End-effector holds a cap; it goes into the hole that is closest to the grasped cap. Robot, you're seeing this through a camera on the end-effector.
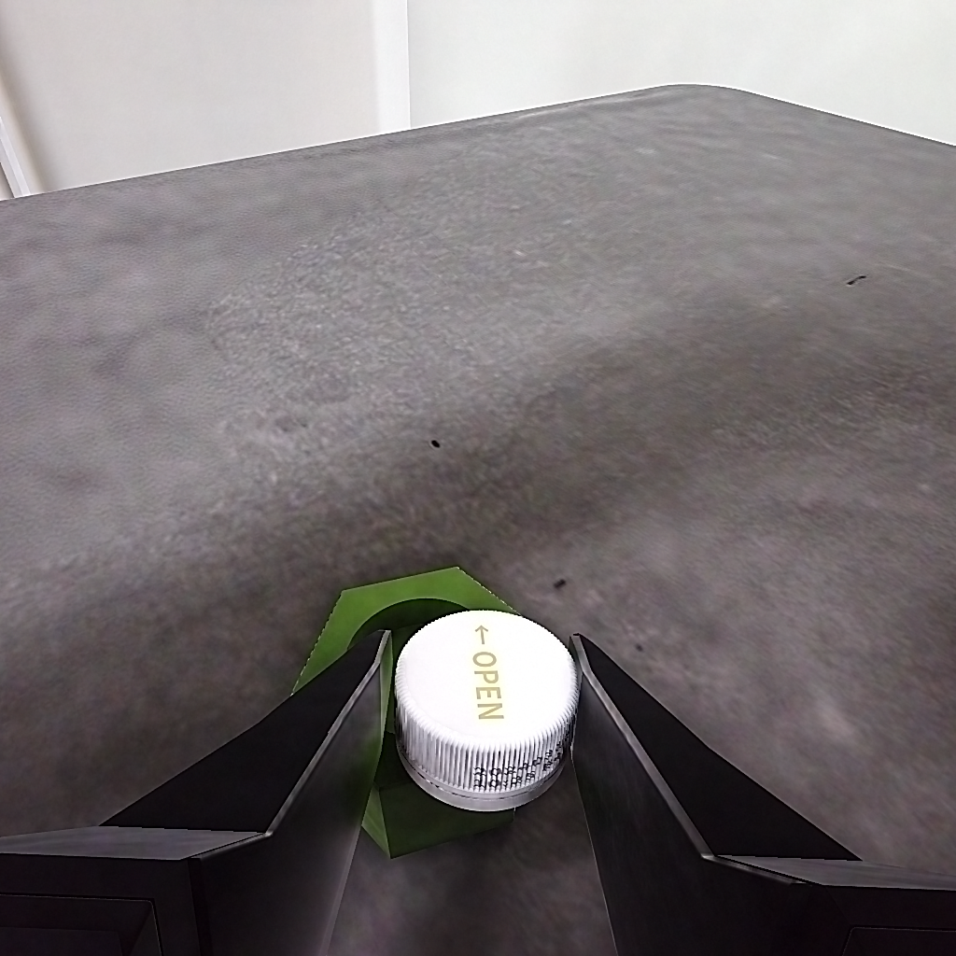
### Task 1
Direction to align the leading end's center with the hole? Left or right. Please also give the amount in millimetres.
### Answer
10.7 mm left

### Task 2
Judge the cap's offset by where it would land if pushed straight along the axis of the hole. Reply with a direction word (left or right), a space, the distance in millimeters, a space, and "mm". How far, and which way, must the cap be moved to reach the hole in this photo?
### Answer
left 10.7 mm

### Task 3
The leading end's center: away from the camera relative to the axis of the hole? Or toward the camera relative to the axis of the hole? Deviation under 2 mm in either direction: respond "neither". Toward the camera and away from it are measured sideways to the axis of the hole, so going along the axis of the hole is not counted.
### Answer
Toward

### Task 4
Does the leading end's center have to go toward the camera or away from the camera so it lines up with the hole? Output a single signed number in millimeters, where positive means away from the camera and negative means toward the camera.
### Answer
+17.9

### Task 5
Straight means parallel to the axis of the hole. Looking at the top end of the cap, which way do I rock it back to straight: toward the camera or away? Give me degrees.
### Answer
Toward the camera, 11°

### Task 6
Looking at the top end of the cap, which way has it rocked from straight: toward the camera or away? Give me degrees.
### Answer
Away from the camera, 11°

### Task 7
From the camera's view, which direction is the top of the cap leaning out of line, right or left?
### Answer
Right

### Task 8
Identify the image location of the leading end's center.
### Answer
(482,731)

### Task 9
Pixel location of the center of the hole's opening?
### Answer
(423,661)

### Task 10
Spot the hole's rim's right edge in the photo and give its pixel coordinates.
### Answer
(502,659)

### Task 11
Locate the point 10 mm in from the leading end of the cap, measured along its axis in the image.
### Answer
(486,691)

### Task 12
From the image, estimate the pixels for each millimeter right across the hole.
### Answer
5.1

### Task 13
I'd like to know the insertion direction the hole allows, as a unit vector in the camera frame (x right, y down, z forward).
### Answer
[-0.02, 0.74, 0.67]

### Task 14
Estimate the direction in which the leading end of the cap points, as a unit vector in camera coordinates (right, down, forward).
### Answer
[-0.06, 0.86, 0.51]

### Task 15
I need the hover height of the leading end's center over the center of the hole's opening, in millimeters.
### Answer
5.7

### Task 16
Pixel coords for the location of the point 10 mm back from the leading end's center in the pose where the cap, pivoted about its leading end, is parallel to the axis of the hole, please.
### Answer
(483,701)

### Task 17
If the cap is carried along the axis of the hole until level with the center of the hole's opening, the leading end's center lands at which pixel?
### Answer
(481,747)
